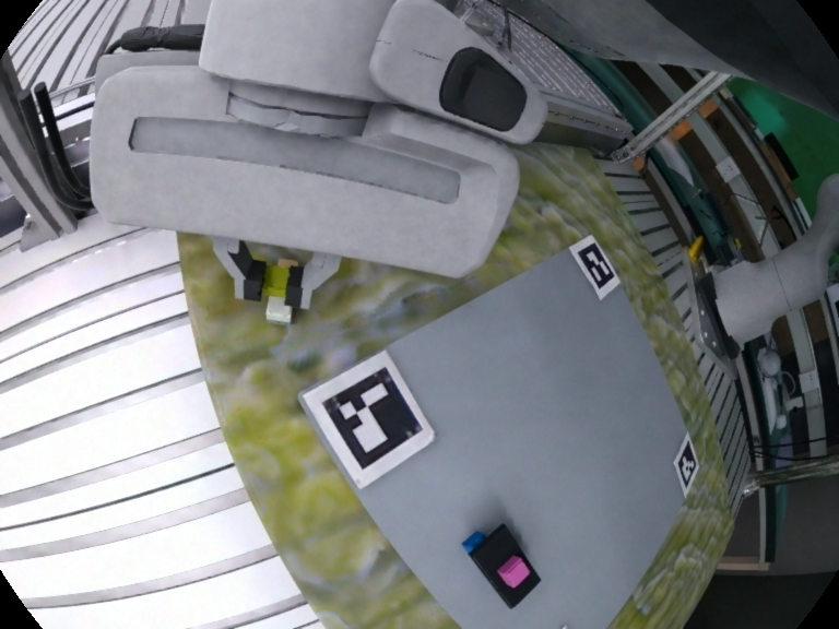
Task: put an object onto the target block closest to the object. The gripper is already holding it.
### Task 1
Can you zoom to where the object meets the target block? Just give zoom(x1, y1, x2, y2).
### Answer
zoom(220, 220, 330, 330)
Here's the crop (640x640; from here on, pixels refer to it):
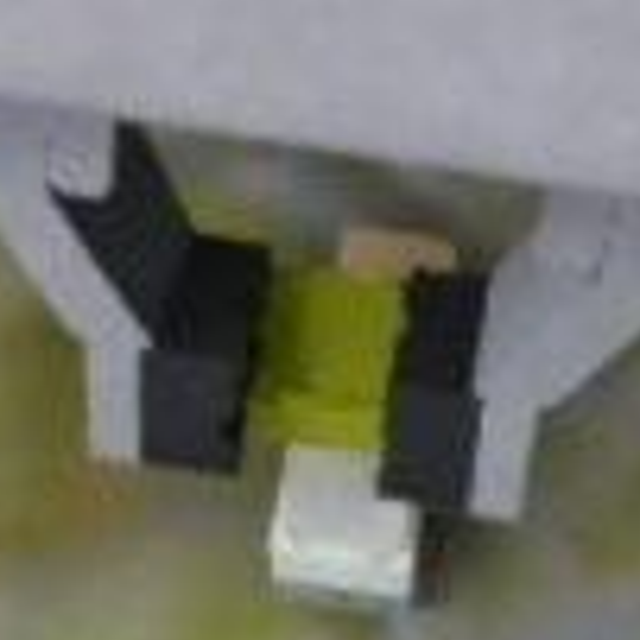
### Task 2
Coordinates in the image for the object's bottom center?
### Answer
[332, 380]
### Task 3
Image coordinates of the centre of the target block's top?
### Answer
[357, 451]
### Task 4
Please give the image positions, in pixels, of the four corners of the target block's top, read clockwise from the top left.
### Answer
[314, 352], [433, 371], [403, 553], [279, 535]
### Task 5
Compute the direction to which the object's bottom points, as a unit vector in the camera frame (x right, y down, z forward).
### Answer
[-0.37, 0.35, 0.86]
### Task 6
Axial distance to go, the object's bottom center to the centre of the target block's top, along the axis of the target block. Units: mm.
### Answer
11 mm
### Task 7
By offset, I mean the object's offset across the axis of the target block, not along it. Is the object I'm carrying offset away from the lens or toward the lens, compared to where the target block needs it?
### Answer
It's offset away from the lens.
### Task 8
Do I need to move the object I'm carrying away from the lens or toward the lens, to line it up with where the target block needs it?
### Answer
I need to move it toward the lens.
